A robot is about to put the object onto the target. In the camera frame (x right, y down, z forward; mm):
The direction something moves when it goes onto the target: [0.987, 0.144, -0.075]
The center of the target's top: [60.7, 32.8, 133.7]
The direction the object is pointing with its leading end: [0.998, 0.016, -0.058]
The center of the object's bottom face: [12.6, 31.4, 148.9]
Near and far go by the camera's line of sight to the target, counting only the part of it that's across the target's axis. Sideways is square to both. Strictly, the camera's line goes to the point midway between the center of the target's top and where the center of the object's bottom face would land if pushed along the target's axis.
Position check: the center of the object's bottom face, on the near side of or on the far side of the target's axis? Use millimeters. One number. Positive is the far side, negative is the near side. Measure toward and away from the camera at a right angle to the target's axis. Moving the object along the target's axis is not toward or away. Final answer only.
12.5
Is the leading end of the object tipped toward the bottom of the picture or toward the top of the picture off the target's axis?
up
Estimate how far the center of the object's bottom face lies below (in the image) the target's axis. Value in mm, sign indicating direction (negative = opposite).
3.3
